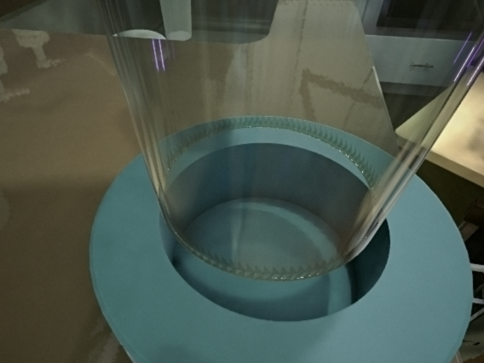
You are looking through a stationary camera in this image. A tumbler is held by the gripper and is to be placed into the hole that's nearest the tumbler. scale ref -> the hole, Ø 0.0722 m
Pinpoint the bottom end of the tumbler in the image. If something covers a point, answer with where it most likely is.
(265, 185)
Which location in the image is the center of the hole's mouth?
(270, 209)
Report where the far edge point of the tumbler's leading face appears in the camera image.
(274, 126)
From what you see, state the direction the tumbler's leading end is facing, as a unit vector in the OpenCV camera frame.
[0.02, 0.71, 0.71]
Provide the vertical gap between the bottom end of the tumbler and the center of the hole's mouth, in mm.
9.3 mm
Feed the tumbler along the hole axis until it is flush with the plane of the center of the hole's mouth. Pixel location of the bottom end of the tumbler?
(262, 205)
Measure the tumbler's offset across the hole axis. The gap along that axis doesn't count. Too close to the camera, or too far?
Too far.
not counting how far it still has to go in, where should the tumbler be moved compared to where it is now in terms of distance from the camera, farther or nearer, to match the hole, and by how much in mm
nearer, 1.4 mm
